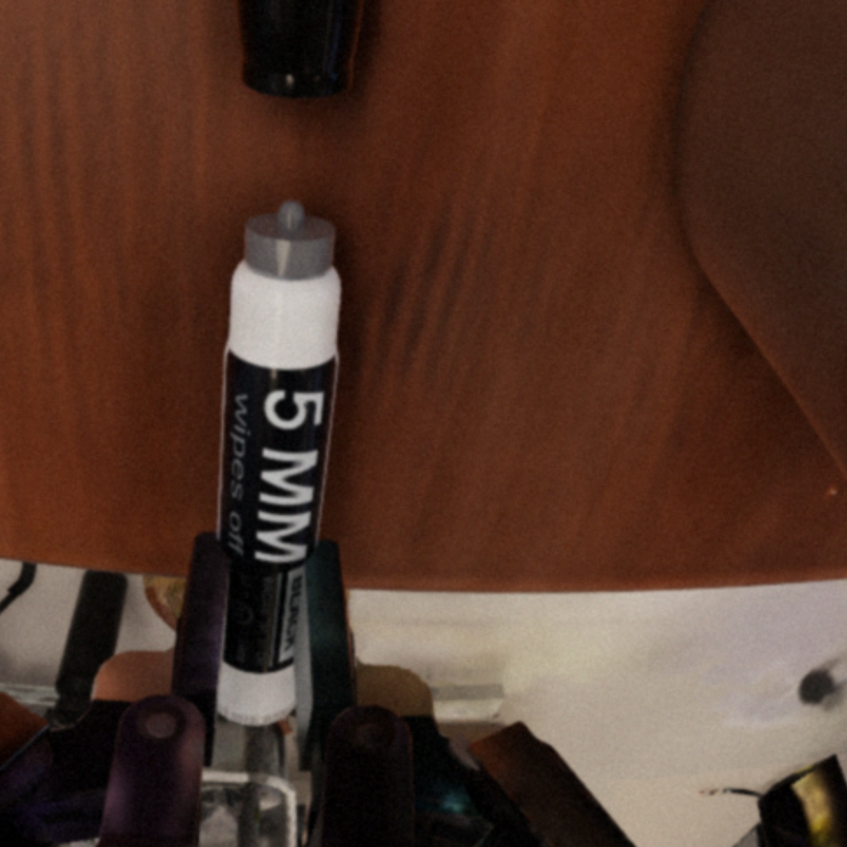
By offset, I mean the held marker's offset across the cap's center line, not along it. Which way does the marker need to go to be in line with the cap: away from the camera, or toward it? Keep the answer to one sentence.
It needs to go away from the camera.
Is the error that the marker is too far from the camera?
No
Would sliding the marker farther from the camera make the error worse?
No
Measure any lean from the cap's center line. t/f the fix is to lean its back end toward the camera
false
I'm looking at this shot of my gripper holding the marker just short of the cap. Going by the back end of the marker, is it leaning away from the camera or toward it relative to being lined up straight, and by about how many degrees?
Toward the camera, 9.2°
